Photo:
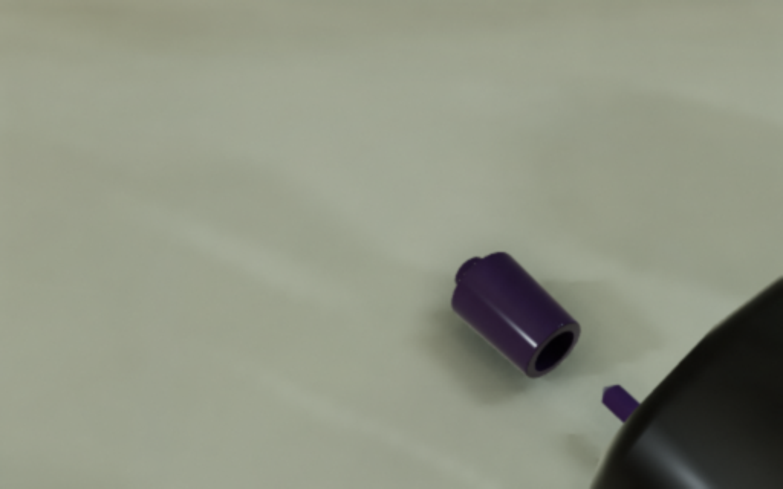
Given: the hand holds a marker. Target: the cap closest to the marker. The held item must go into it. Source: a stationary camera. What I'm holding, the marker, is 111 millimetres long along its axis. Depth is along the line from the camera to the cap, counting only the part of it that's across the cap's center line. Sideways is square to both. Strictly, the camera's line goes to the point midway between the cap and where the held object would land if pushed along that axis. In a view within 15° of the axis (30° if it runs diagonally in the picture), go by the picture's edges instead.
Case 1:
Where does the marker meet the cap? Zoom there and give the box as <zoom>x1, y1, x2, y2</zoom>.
<zoom>510, 260, 670, 420</zoom>
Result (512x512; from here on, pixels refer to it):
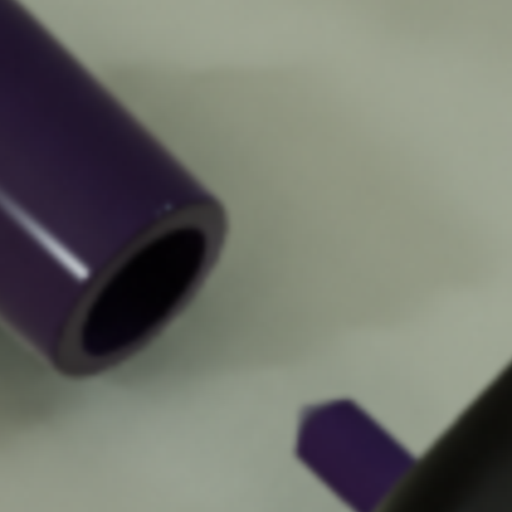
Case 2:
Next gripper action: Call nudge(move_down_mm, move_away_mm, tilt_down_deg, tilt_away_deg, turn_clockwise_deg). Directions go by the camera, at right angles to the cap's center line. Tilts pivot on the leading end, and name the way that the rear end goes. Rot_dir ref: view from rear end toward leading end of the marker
nudge(1.4, 0.9, 0, 1, 0)
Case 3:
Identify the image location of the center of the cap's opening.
[144, 291]
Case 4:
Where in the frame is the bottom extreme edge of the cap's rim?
[86, 352]
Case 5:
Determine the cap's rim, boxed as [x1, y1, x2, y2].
[81, 227, 205, 355]
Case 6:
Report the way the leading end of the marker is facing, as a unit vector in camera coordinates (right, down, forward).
[-0.54, -0.56, 0.63]
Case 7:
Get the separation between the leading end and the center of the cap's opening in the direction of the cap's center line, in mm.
12.8 mm
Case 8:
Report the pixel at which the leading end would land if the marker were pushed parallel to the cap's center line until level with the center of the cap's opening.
[155, 273]
